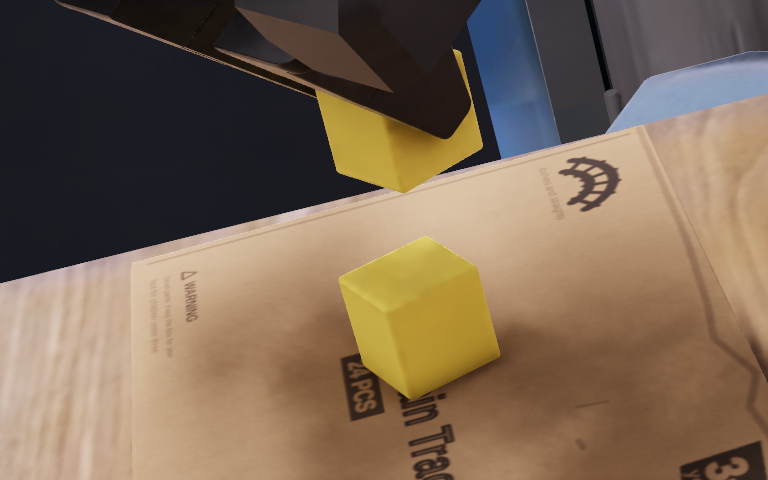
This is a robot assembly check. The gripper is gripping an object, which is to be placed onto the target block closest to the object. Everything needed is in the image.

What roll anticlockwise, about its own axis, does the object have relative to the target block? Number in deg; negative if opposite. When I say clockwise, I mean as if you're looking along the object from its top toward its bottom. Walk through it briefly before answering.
Across its bottom, its midline runs from (369, 184) to (450, 138)
Matched to the target block, that would run from (363, 182) to (456, 140)
So it's rolled about 12° anticlockwise
Answer: +12

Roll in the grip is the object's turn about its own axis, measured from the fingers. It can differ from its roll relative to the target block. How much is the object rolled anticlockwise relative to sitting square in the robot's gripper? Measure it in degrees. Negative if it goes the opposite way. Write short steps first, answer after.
Across its bottom, its midline runs from (369, 184) to (450, 138)
Square in the fingers, that would run from (368, 184) to (450, 138)
So it's rolled about 1° anticlockwise
Answer: +1

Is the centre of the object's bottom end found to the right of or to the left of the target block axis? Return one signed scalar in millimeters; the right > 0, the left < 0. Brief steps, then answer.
Bottom at (410, 161), target block at (406, 271)
Gap along the axis ≈ 24.5 mm
Pushed straight on, it lands at (435, 252)
Its miss has a component of 32.8 px to the right
Scale that way ≈ 4.23 px/mm
Offset = 32.8 / 4.23 = 7.8 mm
Answer: +7.8

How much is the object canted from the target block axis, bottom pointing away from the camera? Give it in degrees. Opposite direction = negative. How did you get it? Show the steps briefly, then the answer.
If it were straight, the object would be seen about 66° from end-on
It's seen about 66° from end-on
Its top leans 66 - 66 = 0°
Answer: 0

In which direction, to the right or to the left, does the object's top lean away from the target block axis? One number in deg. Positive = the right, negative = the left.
+1

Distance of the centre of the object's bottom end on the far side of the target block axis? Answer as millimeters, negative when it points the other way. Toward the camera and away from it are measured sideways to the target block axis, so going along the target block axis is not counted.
+5.7
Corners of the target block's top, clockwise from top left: (335, 276), (427, 233), (478, 265), (384, 310)
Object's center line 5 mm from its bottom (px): (405, 142)
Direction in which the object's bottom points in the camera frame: [0.23, 0.87, 0.44]
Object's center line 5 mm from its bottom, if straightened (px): (405, 142)
